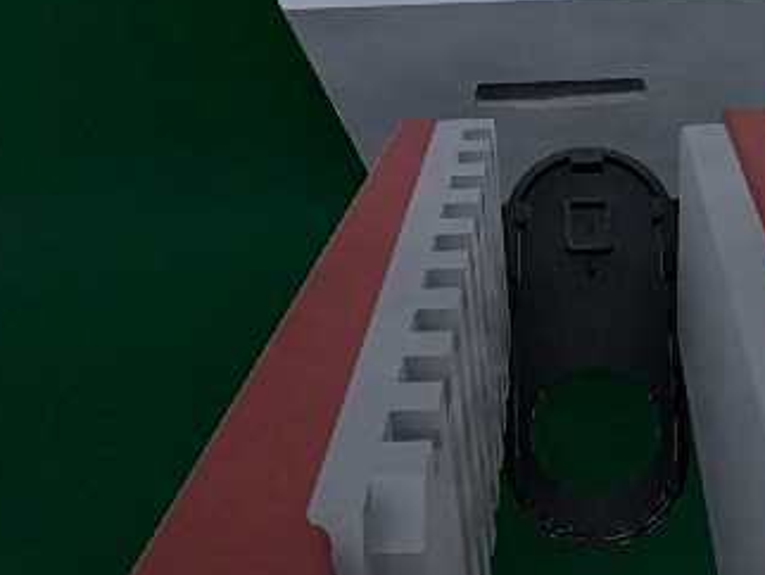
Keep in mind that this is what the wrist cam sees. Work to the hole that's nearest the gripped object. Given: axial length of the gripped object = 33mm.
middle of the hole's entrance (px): x=561, y=94
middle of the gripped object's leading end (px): x=586, y=146
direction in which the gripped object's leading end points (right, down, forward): [-0.02, -0.95, 0.31]
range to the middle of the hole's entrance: 9.1 cm
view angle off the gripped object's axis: 64.7 deg
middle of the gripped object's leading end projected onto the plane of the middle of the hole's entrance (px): x=583, y=75

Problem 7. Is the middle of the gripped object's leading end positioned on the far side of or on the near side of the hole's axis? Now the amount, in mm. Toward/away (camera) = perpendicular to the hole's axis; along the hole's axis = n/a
3.4 mm to the near side

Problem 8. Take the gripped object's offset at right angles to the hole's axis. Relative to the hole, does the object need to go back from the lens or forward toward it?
Back from the lens, 3.4 mm.

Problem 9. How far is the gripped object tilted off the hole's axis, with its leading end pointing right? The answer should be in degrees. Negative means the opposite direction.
0.2
